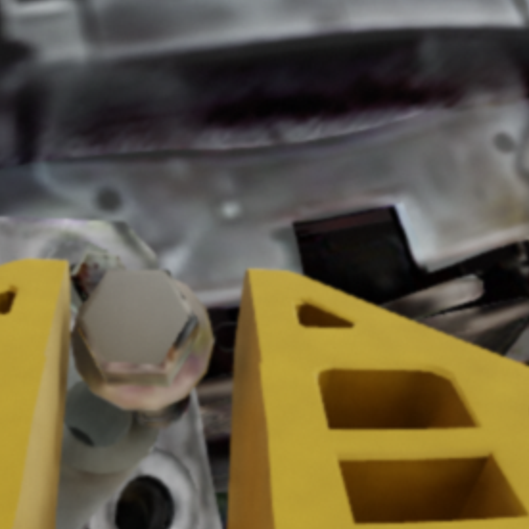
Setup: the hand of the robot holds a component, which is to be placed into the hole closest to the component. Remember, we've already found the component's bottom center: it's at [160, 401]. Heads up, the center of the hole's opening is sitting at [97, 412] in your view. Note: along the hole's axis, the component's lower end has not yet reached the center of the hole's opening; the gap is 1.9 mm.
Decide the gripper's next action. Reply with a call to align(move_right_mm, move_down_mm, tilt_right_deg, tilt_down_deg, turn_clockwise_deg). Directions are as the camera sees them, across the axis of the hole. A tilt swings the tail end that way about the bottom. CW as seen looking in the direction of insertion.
align(-6.9, 1.2, 21, -6, 0)
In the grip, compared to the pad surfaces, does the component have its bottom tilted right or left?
Right
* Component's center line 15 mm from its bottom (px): [149, 363]
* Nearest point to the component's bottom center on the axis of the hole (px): [101, 406]
